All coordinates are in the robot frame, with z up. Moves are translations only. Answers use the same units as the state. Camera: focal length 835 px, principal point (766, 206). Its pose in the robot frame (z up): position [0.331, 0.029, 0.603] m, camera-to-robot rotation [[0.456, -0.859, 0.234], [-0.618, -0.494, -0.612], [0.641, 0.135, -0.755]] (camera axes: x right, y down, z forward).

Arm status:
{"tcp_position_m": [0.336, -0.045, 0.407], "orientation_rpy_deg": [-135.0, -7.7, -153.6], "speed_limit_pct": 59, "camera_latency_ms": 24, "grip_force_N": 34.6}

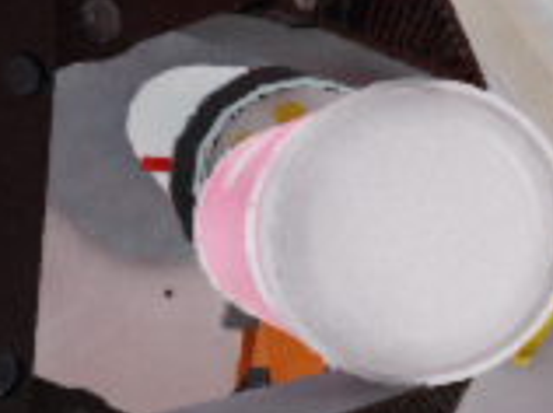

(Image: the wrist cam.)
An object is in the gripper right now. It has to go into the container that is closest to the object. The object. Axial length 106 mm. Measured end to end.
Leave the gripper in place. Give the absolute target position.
[0.336, -0.045, 0.407]

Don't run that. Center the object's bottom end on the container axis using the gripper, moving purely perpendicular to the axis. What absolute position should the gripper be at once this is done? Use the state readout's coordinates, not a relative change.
[0.347, -0.045, 0.407]
